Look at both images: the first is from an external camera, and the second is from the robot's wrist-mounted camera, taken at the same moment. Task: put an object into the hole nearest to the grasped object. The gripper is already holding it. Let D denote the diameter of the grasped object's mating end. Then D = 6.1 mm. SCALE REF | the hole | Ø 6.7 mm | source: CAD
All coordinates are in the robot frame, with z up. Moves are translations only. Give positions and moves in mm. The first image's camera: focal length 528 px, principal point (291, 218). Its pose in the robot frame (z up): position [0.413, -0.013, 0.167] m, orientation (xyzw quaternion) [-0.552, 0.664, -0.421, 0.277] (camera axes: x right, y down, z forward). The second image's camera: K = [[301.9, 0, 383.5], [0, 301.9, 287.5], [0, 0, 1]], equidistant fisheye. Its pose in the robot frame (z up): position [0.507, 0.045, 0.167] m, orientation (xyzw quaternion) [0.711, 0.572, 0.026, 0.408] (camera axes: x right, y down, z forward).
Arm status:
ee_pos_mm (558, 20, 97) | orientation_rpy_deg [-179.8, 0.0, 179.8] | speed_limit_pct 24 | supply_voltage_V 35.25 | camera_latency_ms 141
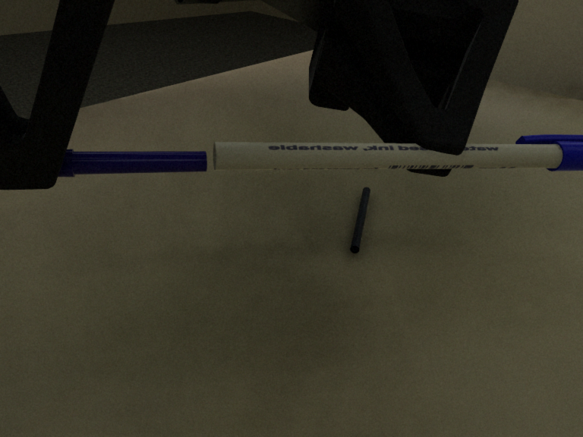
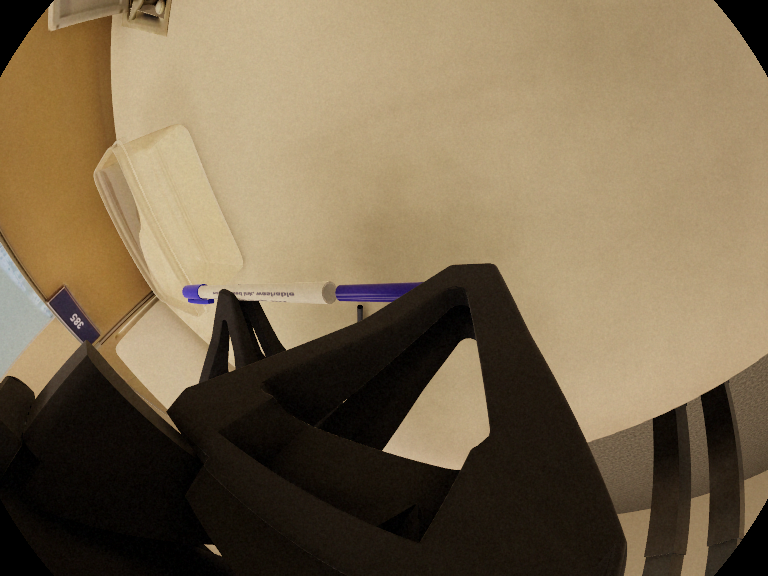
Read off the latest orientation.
[-179.8, 0.0, 179.8]

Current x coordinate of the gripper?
558 mm

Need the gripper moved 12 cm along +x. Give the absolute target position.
(678, 20, 97)
